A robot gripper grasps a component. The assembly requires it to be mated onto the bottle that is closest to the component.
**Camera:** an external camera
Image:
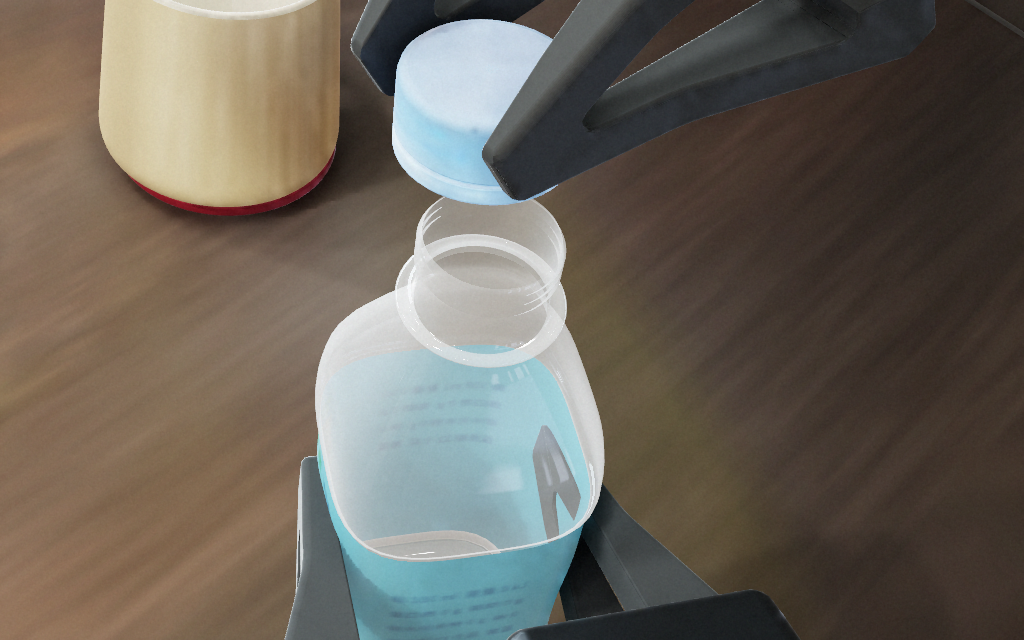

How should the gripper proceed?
Tilt the component's upper end 3° to the right and 3° toward the viewer, pivoting on its leading end. Shift the component 5 mm to the right and 1 mm toward the viewer. Then push it straight on.
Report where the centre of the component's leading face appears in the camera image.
(483, 146)
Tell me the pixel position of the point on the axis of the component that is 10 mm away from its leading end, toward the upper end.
(488, 98)
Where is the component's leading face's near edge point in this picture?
(471, 205)
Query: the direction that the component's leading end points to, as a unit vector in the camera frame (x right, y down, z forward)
[-0.10, 0.69, 0.71]
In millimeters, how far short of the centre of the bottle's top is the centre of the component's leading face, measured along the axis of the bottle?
20 mm
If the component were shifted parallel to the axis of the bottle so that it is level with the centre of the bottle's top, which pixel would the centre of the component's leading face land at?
(468, 229)
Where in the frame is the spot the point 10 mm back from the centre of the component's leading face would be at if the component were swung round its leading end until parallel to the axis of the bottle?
(491, 100)
